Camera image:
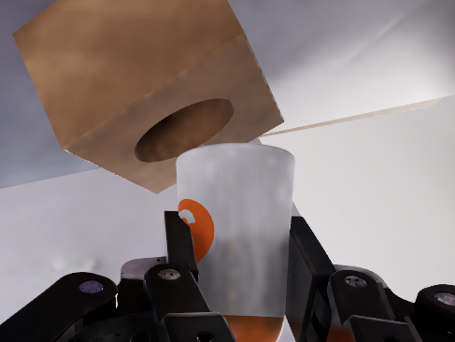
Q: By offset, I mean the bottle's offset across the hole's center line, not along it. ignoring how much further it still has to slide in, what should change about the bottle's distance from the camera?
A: make it farther
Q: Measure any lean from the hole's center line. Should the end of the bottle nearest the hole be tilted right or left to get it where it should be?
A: left
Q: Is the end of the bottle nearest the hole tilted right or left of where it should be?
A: right
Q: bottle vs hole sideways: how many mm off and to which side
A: 10 mm, right
